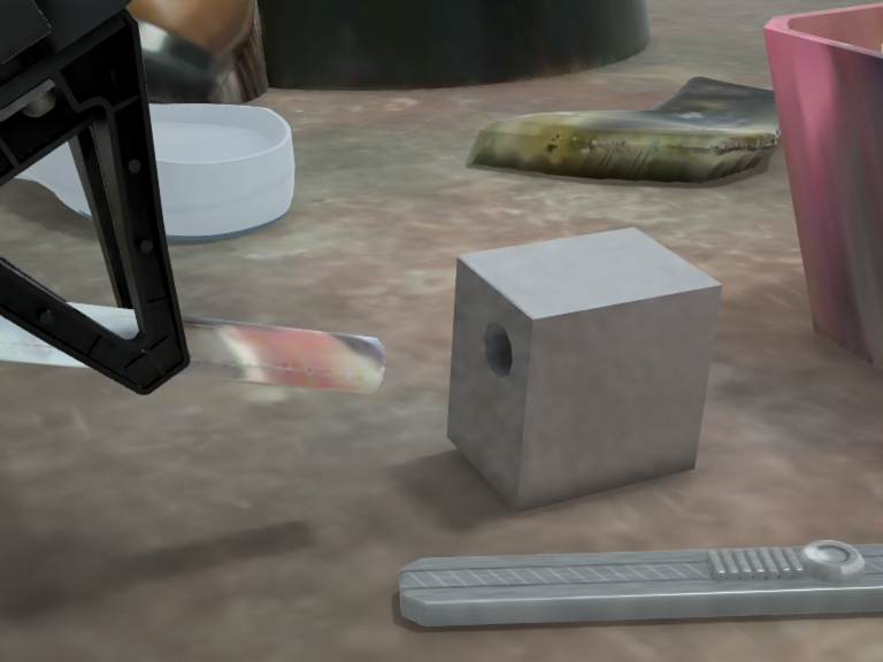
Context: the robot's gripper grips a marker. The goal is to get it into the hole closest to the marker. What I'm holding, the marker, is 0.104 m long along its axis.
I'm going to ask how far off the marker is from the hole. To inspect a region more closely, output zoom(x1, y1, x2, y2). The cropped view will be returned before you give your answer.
zoom(130, 190, 570, 630)
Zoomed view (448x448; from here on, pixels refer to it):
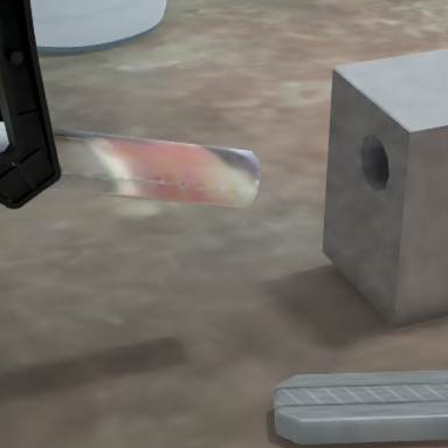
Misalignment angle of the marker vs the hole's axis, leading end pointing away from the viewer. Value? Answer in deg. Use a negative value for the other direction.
5
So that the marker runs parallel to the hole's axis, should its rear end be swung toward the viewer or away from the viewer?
away
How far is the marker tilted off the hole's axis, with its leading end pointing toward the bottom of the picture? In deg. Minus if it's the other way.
15
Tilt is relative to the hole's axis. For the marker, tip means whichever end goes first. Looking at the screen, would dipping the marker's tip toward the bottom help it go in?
No
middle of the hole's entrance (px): (374, 162)
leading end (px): (247, 179)
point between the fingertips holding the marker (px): (23, 173)
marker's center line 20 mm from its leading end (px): (170, 171)
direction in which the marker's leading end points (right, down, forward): [0.87, 0.10, 0.47]
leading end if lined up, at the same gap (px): (248, 187)
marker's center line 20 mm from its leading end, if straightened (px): (169, 194)
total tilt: 16 deg
